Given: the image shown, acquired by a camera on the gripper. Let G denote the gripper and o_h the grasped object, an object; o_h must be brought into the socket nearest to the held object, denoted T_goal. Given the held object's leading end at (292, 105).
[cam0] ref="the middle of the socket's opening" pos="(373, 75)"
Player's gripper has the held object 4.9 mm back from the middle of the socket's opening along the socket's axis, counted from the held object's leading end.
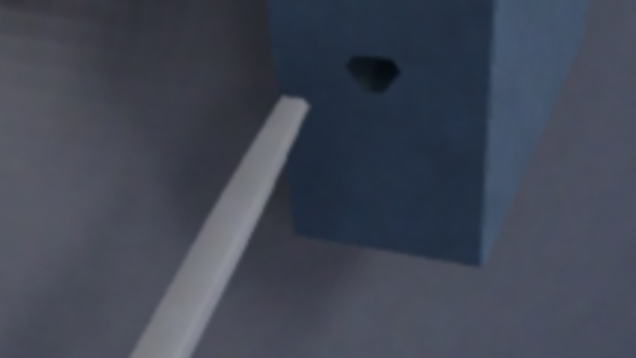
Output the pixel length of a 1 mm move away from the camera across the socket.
7.0

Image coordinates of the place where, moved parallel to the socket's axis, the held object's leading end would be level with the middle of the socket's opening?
(309, 73)

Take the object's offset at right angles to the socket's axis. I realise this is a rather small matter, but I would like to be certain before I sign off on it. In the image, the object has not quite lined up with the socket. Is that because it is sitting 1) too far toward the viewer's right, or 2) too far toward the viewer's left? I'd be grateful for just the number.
2

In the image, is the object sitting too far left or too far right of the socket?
Left

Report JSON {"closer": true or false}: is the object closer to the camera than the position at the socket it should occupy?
{"closer": false}

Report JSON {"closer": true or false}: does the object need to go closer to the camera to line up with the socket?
{"closer": true}
